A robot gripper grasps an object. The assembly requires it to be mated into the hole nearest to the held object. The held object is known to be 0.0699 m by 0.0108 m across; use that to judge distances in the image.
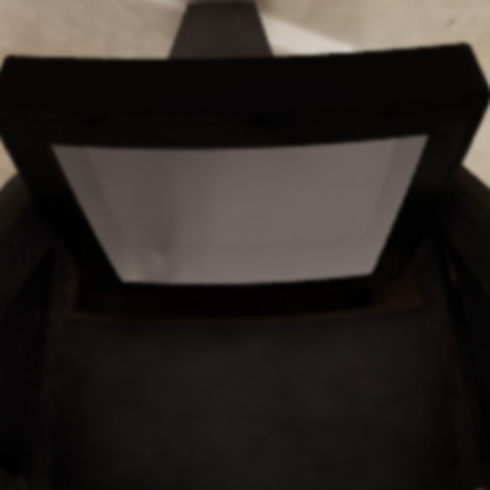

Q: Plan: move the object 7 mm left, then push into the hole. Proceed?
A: Not yet. Swing the object's tail end 4.8 deg farther from the camera, pivoting on its leading end. Then make that move, and slide it straight in.
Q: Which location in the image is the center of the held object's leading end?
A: (246, 275)
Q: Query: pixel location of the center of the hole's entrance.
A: (219, 288)
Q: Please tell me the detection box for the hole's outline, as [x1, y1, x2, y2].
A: [57, 248, 385, 309]
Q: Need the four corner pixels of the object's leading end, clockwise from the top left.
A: (100, 252), (391, 243), (399, 282), (94, 291)
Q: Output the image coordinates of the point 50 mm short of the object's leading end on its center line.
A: (240, 163)
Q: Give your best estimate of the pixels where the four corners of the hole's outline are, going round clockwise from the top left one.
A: (68, 254), (373, 248), (385, 305), (57, 309)
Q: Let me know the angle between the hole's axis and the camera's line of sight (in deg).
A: 25.1 deg
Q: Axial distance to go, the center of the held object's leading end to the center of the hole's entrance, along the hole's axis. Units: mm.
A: 3 mm
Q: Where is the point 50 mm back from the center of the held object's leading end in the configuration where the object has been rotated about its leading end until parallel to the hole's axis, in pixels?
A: (238, 143)
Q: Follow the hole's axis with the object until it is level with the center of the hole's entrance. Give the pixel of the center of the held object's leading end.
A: (247, 280)
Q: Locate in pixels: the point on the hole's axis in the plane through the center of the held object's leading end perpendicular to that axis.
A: (218, 283)
